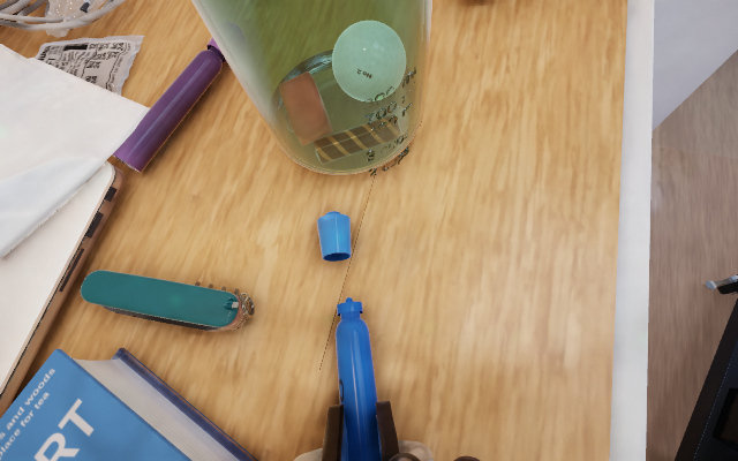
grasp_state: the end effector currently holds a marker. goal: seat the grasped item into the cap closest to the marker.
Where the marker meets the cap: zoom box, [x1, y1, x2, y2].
[250, 230, 460, 440]
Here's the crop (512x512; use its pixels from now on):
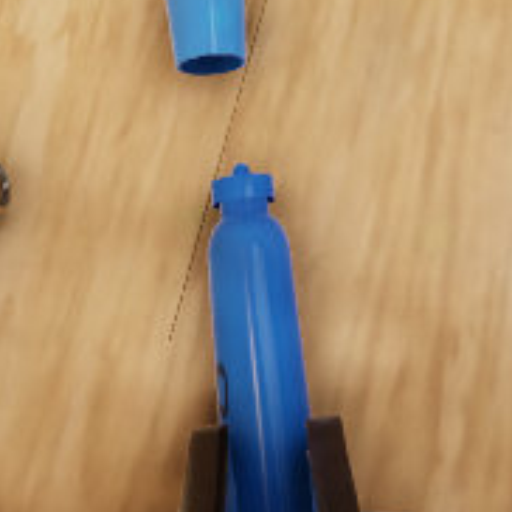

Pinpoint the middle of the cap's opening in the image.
(211, 65)

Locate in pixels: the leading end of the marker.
(240, 163)

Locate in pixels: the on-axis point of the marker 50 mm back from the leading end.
(265, 425)

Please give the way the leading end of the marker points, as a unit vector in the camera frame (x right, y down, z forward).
[-0.12, -0.93, 0.36]

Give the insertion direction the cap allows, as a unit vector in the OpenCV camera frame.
[-0.11, -0.93, 0.36]

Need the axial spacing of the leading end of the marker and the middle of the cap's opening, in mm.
21.9 mm

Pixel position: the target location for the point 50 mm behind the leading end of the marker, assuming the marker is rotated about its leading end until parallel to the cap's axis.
(264, 425)

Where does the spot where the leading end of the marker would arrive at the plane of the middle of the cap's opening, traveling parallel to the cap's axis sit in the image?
(231, 63)
